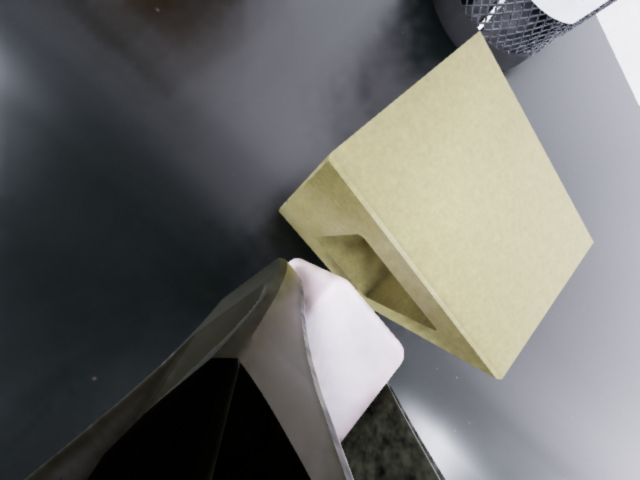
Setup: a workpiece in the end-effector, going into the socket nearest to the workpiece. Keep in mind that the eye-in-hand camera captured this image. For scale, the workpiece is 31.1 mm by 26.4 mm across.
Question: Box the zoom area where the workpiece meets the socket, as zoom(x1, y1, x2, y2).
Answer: zoom(210, 170, 460, 420)
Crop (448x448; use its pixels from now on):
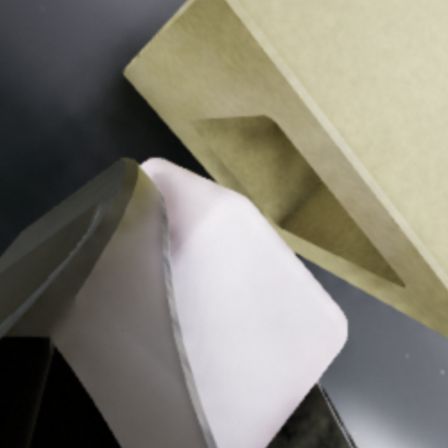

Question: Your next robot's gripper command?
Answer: Twist the workpiece 6 degrees anticlockwise, as seen from its tail end. Then slide it straight in.

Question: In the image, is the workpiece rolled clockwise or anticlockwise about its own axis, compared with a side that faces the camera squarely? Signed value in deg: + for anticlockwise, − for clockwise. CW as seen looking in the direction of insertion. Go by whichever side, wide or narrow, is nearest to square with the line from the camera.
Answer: -32
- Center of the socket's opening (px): [275, 187]
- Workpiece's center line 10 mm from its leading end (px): [193, 275]
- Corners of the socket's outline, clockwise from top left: [186, 119], [270, 114], [410, 291], [277, 227]
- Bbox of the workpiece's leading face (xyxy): [157, 151, 359, 328]
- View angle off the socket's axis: 75 degrees
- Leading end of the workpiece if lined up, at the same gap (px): [240, 223]
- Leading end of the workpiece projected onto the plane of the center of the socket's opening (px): [275, 188]
